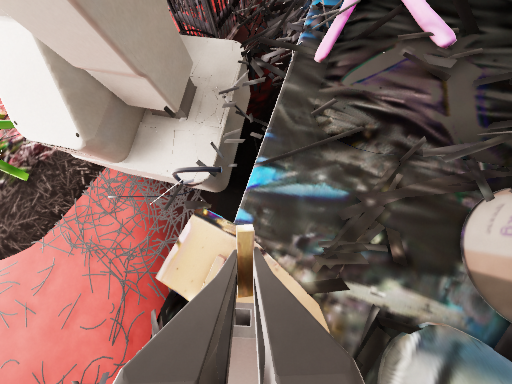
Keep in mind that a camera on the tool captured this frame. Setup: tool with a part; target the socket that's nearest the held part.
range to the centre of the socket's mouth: 14.2 cm
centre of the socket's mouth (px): (242, 317)
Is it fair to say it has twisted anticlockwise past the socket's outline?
Yes
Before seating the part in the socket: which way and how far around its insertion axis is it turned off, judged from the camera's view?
counterclockwise 10°
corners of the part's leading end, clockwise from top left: (237, 286), (252, 285), (253, 296), (237, 298)
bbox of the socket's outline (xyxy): [232, 308, 251, 326]
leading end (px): (245, 291)
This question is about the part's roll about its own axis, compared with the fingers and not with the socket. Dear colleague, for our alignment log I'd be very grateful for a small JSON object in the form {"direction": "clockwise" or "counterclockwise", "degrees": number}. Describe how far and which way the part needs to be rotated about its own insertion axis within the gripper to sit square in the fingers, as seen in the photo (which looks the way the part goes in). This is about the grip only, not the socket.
{"direction": "clockwise", "degrees": 6}
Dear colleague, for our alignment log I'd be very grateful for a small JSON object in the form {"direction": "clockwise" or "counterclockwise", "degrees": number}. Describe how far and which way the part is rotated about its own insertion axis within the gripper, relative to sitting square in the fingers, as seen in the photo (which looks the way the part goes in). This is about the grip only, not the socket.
{"direction": "counterclockwise", "degrees": 6}
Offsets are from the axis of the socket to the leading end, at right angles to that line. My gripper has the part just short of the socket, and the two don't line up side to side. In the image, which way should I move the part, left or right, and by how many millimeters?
Left, 2 mm
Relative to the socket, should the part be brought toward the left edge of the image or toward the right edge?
It should be brought toward the left edge.
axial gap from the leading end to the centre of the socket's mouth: 16 mm
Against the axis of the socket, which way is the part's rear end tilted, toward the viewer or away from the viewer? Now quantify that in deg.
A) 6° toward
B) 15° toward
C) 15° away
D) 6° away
D
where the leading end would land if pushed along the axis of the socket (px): (244, 308)
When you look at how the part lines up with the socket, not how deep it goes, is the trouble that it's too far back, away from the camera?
Yes
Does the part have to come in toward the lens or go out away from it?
in
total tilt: 6°
